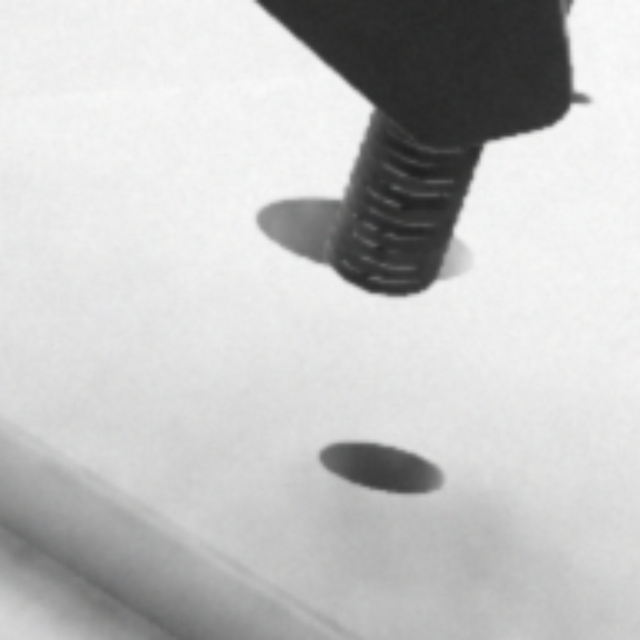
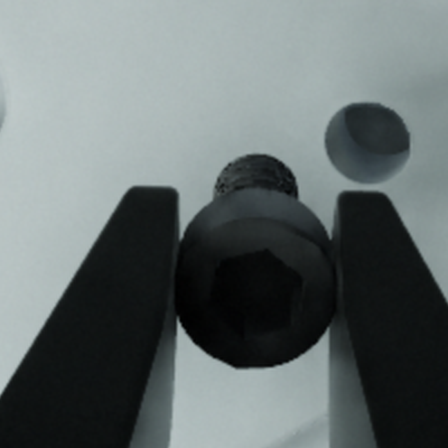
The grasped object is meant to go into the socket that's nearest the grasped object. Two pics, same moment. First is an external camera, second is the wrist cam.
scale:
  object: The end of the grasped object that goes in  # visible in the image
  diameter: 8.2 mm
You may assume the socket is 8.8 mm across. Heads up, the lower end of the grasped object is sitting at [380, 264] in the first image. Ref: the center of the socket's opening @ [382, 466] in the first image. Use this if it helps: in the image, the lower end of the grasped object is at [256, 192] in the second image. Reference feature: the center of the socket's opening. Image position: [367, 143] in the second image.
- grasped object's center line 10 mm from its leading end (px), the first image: [420, 152]
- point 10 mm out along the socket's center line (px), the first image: [411, 335]
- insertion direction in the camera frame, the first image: [-0.21, 0.93, 0.30]
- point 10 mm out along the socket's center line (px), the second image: [347, 175]
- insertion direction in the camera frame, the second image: [0.24, -0.30, 0.92]
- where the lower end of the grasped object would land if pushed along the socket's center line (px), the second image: [285, 154]
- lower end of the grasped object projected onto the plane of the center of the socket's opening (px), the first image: [347, 416]
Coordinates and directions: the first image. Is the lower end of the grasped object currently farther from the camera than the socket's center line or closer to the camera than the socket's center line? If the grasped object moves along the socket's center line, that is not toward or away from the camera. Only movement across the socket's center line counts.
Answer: farther
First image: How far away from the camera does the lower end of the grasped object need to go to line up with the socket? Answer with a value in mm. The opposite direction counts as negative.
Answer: -8.4
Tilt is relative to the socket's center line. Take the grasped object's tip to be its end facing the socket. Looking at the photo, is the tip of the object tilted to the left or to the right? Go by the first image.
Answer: To the left.
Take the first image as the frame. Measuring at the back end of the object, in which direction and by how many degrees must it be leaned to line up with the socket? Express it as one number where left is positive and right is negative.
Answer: +6.4°
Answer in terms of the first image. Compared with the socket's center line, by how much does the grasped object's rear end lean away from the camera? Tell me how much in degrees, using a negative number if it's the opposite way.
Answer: -14.7
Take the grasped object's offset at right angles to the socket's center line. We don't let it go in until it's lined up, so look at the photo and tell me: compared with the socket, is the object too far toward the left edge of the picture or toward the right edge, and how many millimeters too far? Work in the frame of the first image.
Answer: Toward the left edge, 3.2 mm
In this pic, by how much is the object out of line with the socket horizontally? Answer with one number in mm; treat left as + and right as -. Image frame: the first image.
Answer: +3.2 mm
